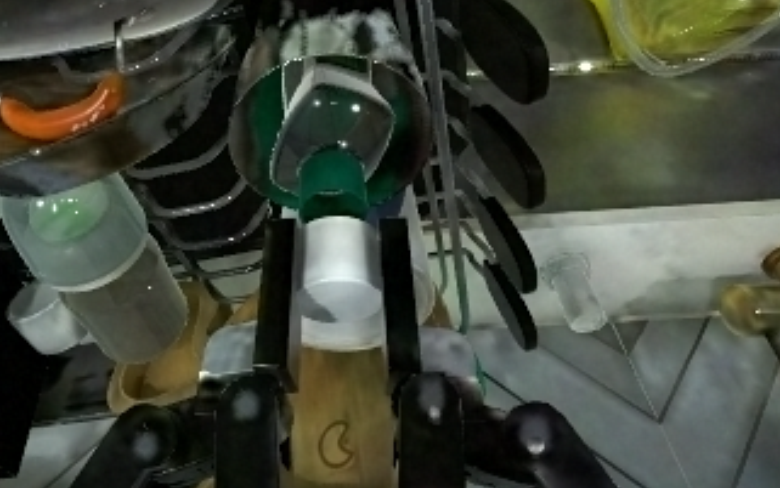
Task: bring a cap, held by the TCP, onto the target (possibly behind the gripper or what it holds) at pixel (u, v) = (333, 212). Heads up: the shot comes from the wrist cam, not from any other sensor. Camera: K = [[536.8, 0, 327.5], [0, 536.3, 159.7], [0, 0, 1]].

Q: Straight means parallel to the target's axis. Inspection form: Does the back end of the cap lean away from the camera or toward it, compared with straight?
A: The back end leans 6° away from the camera.
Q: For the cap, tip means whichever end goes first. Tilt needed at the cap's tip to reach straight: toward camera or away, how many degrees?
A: Away, 6°
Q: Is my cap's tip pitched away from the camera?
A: No.
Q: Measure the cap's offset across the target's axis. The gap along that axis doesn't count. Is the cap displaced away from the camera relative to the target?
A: No
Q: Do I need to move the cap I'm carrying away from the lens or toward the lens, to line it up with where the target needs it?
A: I need to move it away from the lens.
